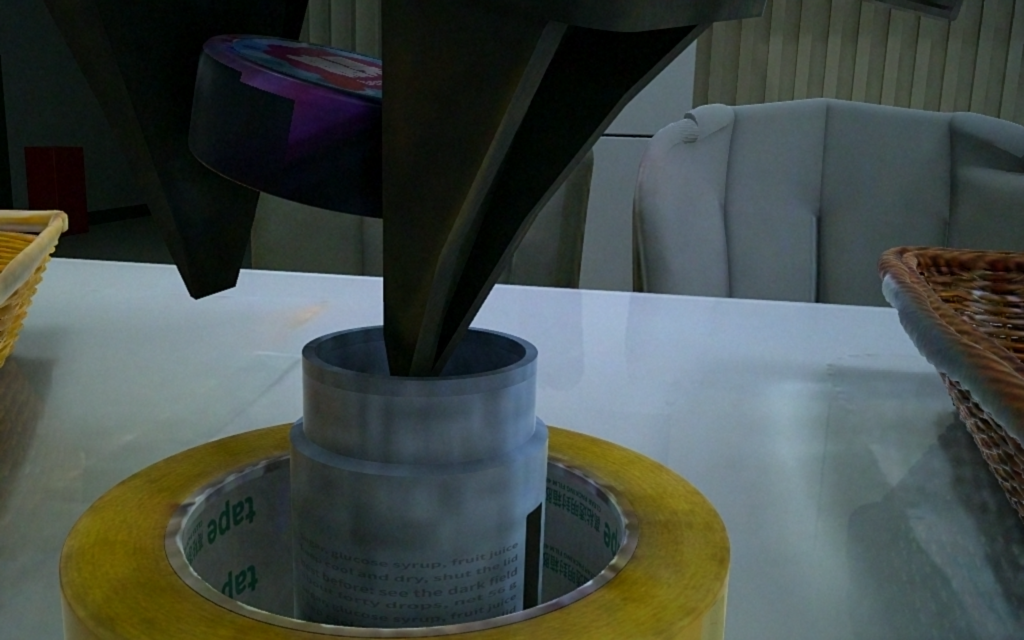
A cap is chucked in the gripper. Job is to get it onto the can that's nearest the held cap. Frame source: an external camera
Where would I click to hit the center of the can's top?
(421, 348)
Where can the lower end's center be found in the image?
(338, 170)
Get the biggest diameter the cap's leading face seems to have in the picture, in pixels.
296 px
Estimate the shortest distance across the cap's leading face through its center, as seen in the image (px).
74 px
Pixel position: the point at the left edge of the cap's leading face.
(190, 139)
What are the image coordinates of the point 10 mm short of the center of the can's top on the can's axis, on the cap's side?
(421, 291)
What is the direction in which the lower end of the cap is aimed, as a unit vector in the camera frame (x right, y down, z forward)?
[-0.25, 0.90, 0.36]
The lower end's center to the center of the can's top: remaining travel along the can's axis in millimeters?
29.2 mm
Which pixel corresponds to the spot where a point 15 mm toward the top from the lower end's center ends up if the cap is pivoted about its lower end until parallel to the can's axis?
(337, 81)
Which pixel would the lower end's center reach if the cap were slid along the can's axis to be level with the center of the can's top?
(339, 335)
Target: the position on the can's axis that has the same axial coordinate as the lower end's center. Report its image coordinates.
(423, 175)
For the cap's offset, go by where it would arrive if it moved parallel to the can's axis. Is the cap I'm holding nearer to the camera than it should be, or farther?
It's farther than it should be.
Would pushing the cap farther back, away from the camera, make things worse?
Yes
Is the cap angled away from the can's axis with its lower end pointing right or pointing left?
Left
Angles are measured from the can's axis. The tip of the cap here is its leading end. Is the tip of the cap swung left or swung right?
It's swung left.
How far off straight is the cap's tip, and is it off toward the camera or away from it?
11°, away from the camera
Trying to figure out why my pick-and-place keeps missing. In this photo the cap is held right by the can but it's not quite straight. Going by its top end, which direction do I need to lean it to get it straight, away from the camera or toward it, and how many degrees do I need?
Away from the camera, 11°
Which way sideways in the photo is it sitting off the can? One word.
left
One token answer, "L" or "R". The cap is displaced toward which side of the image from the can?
L
